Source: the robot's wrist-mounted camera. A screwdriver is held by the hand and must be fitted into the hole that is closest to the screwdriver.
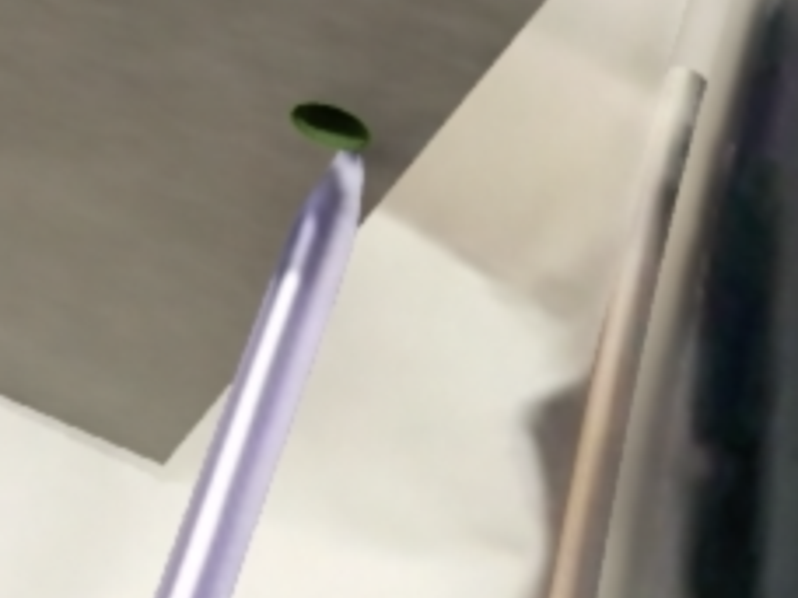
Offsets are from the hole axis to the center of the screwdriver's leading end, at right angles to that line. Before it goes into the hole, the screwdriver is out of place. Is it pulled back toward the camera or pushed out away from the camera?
Pushed out
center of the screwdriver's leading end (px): (351, 157)
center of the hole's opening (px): (330, 126)
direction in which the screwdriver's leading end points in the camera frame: [0.33, -0.78, 0.53]
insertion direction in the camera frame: [0.32, -0.78, 0.53]
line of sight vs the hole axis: 62°
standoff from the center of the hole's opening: 0 mm
